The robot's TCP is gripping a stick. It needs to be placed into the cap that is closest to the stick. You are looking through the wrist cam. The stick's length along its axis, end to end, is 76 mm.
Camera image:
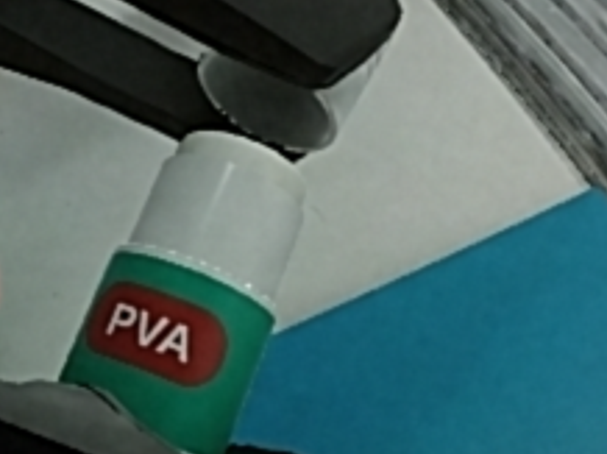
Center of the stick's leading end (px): [244, 164]
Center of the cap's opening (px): [265, 101]
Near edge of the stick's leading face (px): [261, 140]
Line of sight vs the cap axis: 59 degrees
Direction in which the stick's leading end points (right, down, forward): [0.37, -0.90, 0.22]
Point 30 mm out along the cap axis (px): [137, 302]
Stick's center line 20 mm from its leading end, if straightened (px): [155, 307]
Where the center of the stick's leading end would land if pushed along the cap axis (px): [283, 101]

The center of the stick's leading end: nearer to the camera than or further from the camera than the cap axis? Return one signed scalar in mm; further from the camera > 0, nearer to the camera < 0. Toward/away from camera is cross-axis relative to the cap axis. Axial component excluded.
-2.3

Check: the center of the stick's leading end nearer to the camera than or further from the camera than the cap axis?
Nearer

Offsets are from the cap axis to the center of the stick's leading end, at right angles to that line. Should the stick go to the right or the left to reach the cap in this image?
The left

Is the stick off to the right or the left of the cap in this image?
The right

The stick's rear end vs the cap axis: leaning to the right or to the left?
Right
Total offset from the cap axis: 3.0 mm
